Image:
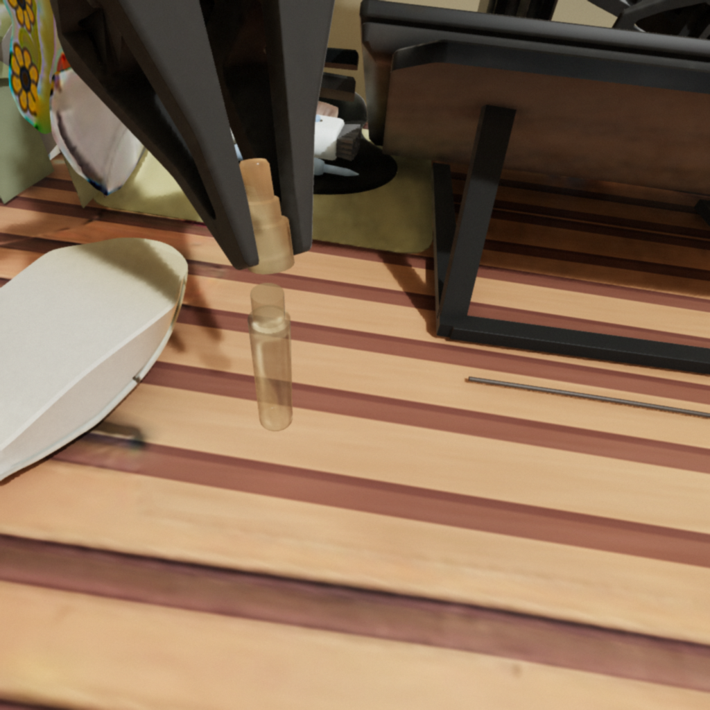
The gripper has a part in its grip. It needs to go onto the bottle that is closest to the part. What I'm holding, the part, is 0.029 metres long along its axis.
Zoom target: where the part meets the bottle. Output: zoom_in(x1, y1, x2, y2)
zoom_in(160, 100, 410, 350)
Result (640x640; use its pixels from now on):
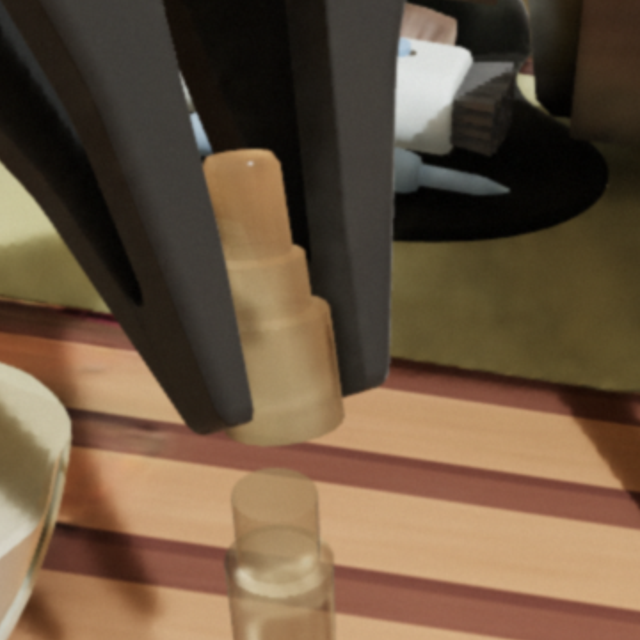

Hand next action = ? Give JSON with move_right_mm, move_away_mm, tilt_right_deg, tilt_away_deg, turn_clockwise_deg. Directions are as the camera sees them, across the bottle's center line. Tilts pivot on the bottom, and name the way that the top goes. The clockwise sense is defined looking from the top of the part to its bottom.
{"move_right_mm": -1.6, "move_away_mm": -0.8, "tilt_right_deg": 6, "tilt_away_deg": -14, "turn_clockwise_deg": 0}
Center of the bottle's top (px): [274, 494]
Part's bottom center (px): [284, 422]
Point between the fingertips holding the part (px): [292, 413]
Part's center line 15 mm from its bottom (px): [262, 293]
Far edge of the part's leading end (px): [284, 400]
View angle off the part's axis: 69°
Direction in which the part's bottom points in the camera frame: [0.05, 0.83, 0.55]
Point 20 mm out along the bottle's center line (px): [265, 351]
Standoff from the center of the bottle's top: 10 mm
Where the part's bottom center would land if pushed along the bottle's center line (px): [288, 490]
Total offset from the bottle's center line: 2 mm
